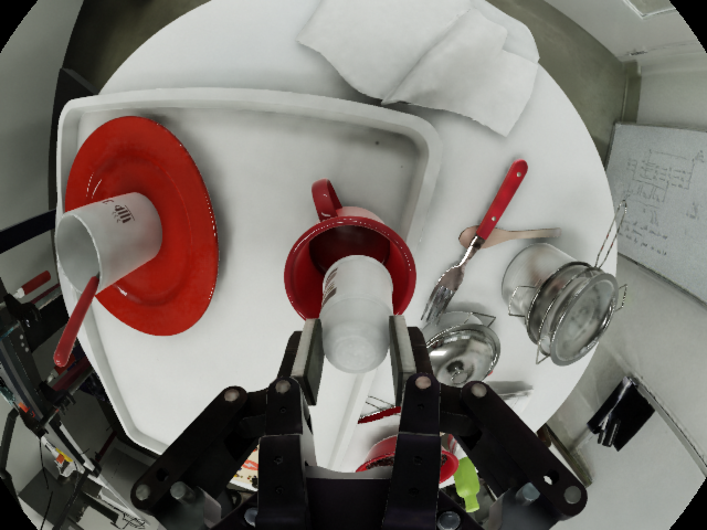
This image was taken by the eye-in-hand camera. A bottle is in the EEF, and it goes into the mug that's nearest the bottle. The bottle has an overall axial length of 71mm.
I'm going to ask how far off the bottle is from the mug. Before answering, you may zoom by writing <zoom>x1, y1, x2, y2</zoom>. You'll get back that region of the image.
<zoom>250, 180, 480, 410</zoom>
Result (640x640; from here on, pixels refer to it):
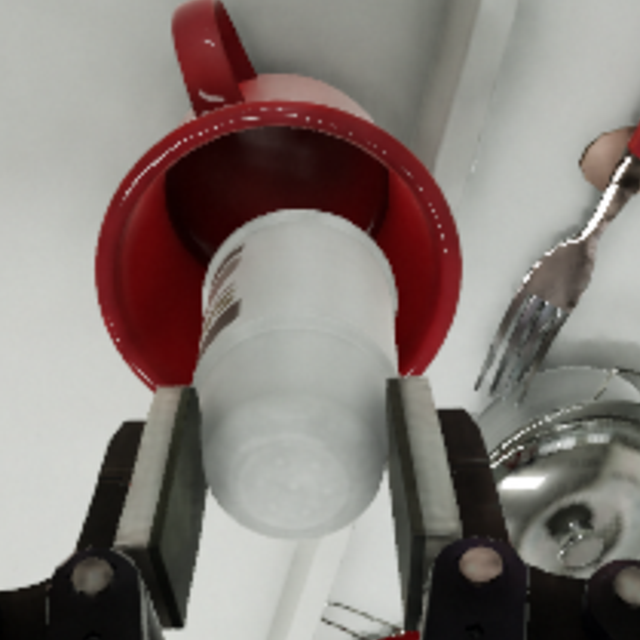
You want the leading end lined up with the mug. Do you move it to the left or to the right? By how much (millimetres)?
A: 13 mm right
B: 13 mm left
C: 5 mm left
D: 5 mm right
C
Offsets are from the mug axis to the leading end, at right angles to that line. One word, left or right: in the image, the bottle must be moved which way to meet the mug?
left
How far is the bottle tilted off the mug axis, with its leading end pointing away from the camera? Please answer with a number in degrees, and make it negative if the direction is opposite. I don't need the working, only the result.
2
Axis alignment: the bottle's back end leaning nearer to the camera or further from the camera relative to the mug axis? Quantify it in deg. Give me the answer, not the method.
Nearer, 2°
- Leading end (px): (299, 301)
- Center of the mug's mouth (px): (279, 289)
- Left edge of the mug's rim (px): (115, 285)
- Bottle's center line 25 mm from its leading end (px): (298, 351)
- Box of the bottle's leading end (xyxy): [203, 208, 395, 384]
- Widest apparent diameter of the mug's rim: 329 px
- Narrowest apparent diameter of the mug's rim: 298 px
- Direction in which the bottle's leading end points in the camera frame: [0.03, -0.34, 0.94]
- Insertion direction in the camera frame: [0.01, -0.37, 0.93]
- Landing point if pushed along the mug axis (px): (299, 289)
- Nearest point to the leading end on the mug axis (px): (279, 301)
